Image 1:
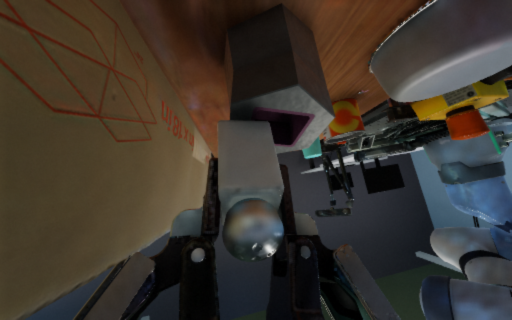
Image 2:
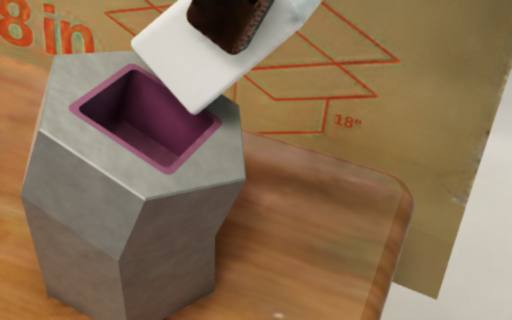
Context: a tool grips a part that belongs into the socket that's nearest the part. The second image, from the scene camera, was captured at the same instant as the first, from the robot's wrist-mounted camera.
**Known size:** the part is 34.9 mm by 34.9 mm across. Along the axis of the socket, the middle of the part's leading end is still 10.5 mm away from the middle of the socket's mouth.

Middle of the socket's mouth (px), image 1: (276,130)
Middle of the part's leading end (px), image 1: (243,141)
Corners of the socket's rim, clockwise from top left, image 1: (257,109), (311,116), (291,145), (249,141)
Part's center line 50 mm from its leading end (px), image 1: (249,196)
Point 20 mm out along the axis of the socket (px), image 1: (278,153)
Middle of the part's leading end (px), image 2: (182,59)
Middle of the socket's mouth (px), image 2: (149,115)
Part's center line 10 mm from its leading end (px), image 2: (198,46)
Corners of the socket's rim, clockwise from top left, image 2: (75,109), (134,67), (216,120), (166,169)
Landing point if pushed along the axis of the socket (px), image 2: (173,81)
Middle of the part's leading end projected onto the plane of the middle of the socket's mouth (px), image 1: (243,130)
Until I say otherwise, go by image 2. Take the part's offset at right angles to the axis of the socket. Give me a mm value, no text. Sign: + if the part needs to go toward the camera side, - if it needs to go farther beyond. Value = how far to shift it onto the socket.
25
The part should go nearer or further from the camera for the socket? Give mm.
Nearer, 25 mm.
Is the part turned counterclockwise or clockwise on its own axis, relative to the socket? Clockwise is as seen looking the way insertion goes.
Counterclockwise
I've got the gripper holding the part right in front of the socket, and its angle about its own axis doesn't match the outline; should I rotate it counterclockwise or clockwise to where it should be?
Rotate it 4.0° clockwise.
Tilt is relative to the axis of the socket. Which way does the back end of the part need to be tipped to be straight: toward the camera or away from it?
The back end needs to be tipped away from the camera.
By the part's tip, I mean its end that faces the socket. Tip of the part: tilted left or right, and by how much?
Left by 21.7°
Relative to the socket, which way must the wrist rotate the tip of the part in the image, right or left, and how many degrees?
Right, 21.7 degrees
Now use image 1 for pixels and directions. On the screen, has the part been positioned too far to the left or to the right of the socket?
It has been positioned too far to the left.
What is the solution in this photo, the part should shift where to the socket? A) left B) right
B
